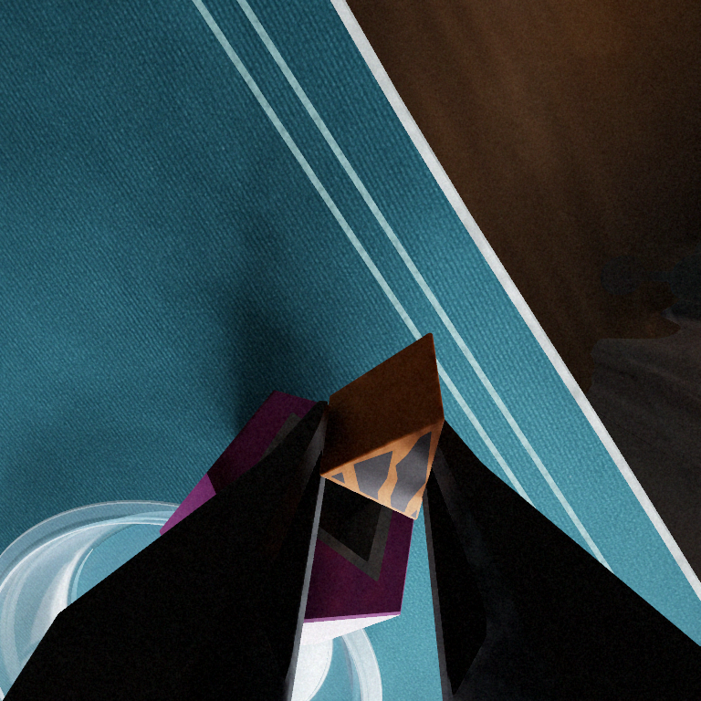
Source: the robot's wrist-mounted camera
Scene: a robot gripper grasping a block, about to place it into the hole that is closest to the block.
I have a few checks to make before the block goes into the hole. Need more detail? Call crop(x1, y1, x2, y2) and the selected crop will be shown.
crop(110, 250, 520, 660)
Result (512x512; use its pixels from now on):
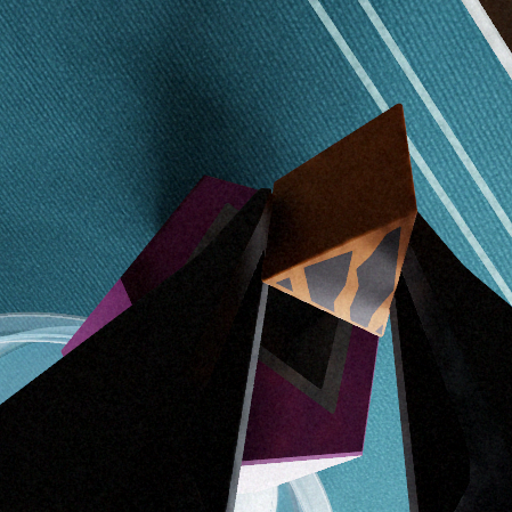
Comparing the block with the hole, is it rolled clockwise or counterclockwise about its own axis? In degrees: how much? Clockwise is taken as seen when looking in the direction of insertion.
counterclockwise, 20 degrees
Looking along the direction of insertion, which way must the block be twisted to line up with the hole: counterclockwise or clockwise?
clockwise
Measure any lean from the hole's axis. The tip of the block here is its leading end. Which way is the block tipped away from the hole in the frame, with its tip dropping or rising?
rising
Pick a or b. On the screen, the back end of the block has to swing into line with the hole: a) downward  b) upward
b
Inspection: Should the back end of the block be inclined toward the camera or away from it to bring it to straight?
The back end should be inclined 2° toward the camera.
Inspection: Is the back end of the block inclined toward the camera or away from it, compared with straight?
The back end is inclined 2° away from the camera.
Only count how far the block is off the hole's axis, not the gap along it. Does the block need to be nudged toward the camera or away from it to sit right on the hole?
Toward it
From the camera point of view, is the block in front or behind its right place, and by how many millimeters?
Behind, 4.1 mm
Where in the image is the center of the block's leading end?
(326, 259)
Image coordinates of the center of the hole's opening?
(275, 297)
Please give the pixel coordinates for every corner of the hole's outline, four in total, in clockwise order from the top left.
(235, 219), (343, 302), (321, 390), (190, 292)
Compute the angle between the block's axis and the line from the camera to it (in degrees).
51 degrees
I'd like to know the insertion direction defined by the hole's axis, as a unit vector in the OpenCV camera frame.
[-0.57, 0.62, 0.53]
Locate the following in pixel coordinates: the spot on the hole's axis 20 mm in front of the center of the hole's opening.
(317, 265)
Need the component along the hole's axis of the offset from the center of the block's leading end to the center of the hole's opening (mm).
19.9 mm
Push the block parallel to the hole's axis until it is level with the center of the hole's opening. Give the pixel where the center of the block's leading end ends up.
(284, 291)
